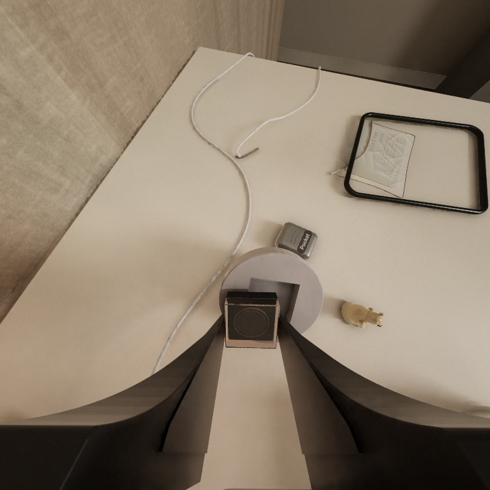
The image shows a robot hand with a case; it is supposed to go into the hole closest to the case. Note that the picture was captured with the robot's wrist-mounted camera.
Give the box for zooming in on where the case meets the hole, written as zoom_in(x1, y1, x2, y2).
zoom_in(160, 210, 340, 390)
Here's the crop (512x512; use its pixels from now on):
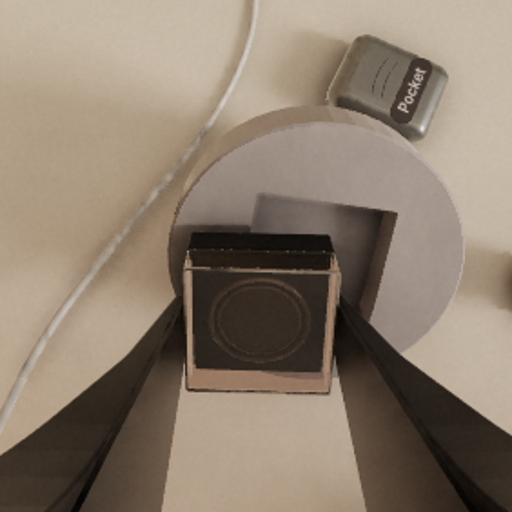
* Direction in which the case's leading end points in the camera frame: [0.02, -0.28, 0.96]
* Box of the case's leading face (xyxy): [191, 230, 330, 346]
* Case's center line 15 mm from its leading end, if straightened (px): x=259, y=326
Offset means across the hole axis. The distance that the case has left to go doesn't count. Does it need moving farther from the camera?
No.
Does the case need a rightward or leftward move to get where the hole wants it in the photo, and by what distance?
Rightward, 18.4 mm
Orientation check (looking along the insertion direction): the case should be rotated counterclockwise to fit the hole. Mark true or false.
False
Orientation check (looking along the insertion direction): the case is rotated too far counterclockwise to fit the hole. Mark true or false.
True
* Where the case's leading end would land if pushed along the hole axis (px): x=258, y=283
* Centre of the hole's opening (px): x=315, y=263
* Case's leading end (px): x=258, y=290
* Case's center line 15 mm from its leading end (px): x=259, y=326
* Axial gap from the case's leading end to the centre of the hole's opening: 3.3 mm
